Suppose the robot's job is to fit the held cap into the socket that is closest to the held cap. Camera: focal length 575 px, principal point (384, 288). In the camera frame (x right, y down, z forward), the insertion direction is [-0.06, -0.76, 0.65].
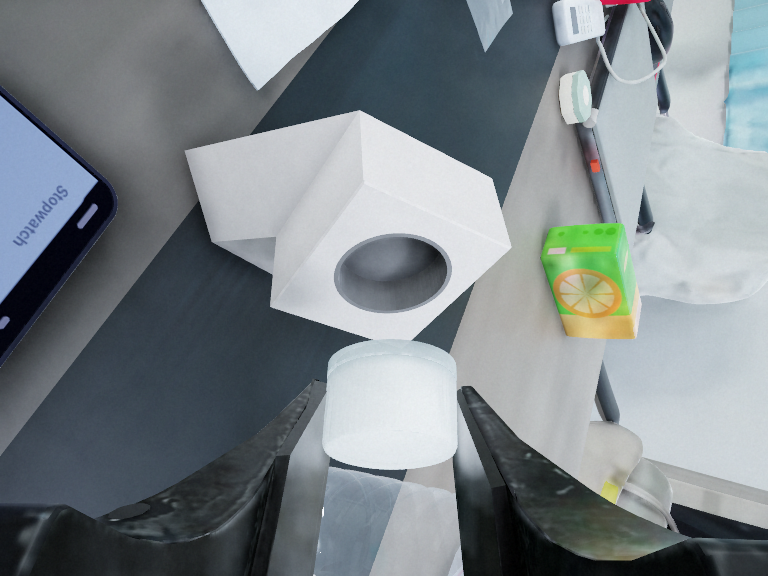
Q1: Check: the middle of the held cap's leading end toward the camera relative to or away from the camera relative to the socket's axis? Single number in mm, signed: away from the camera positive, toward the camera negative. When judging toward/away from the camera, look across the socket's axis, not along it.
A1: -7
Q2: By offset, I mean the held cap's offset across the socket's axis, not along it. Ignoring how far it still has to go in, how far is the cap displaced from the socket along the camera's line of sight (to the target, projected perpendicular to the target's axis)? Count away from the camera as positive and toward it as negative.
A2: -7 mm
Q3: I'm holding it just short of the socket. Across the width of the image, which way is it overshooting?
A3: To the left.
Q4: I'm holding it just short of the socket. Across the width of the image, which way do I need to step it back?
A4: To the right.
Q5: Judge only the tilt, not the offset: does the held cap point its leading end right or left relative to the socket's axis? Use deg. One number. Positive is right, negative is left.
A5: +5
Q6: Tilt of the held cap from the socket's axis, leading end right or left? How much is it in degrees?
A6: Right, 5 deg
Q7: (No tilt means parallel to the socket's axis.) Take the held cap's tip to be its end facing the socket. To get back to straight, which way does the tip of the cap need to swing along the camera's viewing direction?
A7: Away from the camera
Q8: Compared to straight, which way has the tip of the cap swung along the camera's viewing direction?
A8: Toward the camera
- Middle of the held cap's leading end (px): (391, 368)
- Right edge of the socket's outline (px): (448, 271)
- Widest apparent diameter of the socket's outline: 109 px
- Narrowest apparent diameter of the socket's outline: 73 px
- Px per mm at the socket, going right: 3.3
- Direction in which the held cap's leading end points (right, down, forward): [0.03, -0.85, 0.53]
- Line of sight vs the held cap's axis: 66 deg
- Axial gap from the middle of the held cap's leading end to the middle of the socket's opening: 37 mm
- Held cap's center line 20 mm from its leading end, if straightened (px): (397, 443)
